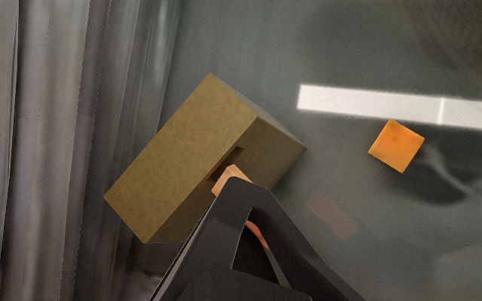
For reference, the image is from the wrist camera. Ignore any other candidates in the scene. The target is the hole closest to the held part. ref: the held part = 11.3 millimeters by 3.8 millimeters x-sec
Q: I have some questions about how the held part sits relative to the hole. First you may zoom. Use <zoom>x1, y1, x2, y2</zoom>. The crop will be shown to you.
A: <zoom>170, 120, 270, 220</zoom>
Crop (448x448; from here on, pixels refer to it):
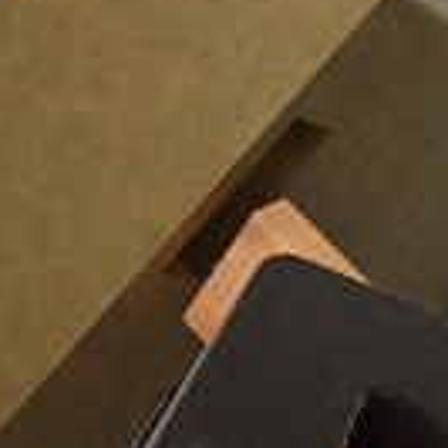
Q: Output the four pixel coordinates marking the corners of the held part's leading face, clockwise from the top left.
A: (255, 211), (284, 198), (212, 304), (182, 318)
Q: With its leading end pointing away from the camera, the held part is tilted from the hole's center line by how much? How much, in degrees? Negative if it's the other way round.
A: -3
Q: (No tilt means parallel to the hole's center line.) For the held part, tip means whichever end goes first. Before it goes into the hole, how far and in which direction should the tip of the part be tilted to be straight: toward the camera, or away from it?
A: 3° away from the camera
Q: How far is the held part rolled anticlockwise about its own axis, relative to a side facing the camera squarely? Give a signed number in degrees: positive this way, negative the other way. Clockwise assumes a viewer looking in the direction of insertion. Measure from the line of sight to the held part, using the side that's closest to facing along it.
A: 36
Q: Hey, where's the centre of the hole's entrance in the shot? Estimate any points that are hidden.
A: (247, 201)
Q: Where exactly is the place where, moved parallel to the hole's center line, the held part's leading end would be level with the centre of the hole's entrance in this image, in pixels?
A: (205, 231)
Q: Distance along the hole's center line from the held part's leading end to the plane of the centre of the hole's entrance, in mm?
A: 3 mm
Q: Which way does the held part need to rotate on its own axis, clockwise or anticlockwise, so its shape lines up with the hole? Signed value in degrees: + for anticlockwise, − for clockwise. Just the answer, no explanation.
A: -24
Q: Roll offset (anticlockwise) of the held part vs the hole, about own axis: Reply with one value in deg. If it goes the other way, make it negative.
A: 24
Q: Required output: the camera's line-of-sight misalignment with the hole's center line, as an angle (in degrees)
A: 70°
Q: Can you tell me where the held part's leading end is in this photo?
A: (233, 258)
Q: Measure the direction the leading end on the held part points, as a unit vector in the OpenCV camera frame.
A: [-0.69, -0.67, 0.28]
